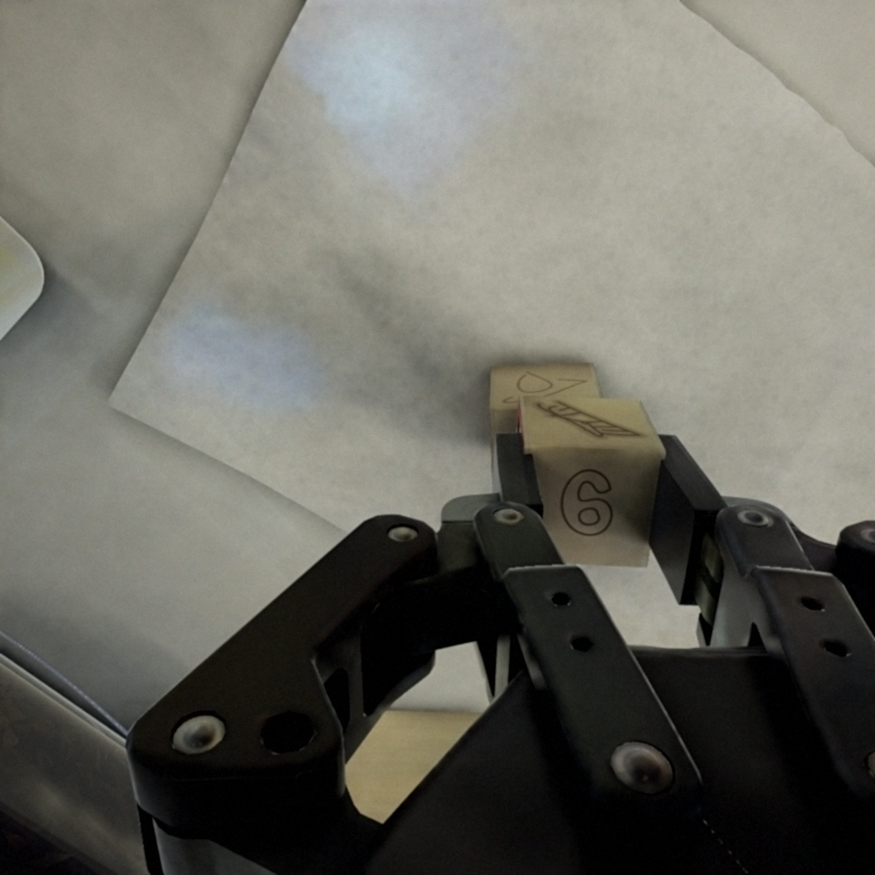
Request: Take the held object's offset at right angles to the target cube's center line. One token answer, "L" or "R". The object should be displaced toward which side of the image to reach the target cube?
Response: L

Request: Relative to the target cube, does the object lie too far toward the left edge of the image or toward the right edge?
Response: It lies too far toward the right edge.

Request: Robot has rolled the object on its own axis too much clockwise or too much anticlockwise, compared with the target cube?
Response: clockwise

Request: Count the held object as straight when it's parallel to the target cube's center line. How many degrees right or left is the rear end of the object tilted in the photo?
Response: 2° right.

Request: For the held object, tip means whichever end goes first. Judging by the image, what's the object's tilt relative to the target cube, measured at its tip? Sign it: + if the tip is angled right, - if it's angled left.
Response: -2°

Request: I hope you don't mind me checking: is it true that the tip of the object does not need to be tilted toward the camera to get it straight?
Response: No

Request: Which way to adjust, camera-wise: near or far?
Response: Far.

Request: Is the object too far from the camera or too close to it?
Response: Too close to the camera, by 4.2 mm.

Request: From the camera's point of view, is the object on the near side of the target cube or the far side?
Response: The near side.
